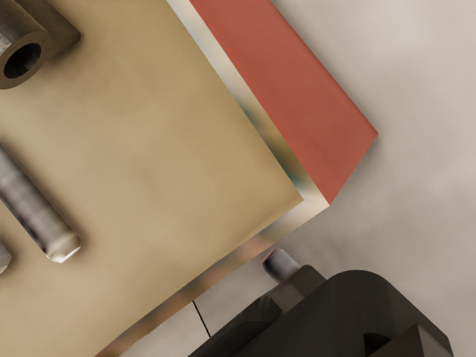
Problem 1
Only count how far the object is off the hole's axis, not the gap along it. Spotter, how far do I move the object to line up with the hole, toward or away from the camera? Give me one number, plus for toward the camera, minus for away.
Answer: +1.7 mm
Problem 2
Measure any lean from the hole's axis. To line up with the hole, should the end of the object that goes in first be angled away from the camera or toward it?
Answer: away
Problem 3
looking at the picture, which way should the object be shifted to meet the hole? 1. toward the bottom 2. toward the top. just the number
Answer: 1
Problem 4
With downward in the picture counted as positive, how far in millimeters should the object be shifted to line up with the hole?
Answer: +8.5 mm
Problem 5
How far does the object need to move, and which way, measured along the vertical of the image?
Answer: 8.5 mm toward the bottom
